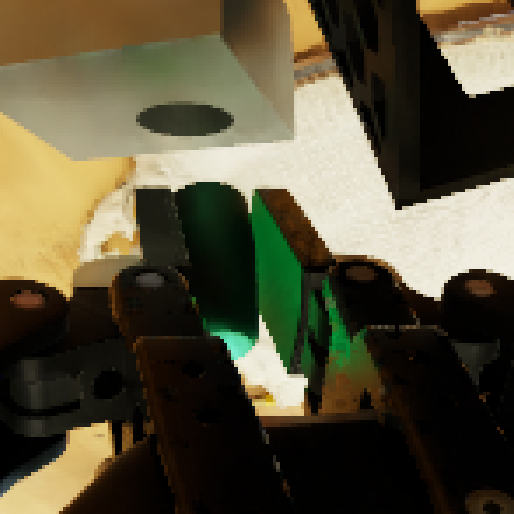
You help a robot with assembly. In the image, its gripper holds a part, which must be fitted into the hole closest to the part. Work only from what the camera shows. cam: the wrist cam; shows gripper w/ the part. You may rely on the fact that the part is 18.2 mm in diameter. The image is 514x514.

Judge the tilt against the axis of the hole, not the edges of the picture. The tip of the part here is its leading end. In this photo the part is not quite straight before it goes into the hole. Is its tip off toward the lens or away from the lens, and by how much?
Away from the lens, 26.1°
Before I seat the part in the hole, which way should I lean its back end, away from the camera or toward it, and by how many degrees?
Away from the camera, by 26.1 degrees.
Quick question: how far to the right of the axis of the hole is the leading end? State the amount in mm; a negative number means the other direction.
5.0
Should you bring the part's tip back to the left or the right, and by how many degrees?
The right, 3.4°
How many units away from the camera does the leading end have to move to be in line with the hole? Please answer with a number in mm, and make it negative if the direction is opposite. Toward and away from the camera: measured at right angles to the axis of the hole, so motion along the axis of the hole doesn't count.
7.9
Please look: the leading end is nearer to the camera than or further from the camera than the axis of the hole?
Nearer
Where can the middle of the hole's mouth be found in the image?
[185, 120]
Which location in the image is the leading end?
[206, 209]
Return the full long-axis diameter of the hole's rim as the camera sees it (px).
97 px
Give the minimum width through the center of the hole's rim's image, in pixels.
34 px
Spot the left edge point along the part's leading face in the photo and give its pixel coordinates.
[163, 210]
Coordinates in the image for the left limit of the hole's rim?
[136, 120]
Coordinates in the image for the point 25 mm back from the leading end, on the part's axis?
[212, 308]
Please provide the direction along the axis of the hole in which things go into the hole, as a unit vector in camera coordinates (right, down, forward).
[0.06, -0.94, 0.33]
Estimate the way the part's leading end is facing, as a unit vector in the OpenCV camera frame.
[0.05, -0.70, 0.71]
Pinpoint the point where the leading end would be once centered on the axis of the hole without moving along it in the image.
[182, 218]
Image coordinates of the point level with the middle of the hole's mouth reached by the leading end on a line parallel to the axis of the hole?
[207, 108]
